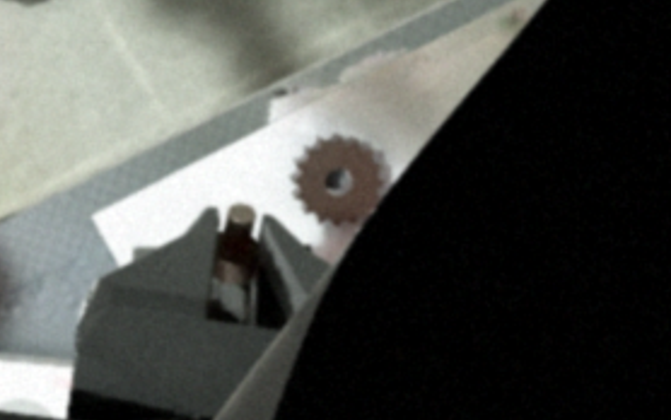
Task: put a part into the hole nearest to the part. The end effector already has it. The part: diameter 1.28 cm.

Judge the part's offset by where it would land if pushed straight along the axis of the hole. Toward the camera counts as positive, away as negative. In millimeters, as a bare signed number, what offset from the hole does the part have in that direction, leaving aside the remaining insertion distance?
3
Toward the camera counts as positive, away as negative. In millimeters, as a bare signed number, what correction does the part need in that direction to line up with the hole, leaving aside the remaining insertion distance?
-3
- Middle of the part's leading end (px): (231, 266)
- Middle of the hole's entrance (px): (222, 303)
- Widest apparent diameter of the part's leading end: 49 px
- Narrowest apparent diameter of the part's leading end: 36 px
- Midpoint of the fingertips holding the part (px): (236, 231)
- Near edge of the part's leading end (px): (227, 284)
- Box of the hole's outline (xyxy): [194, 282, 249, 325]
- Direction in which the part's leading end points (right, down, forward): [-0.13, 0.78, 0.62]
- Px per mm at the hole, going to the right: 3.6
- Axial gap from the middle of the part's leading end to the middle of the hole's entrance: 19 mm
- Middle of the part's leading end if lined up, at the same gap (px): (230, 257)
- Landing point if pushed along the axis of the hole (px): (222, 312)
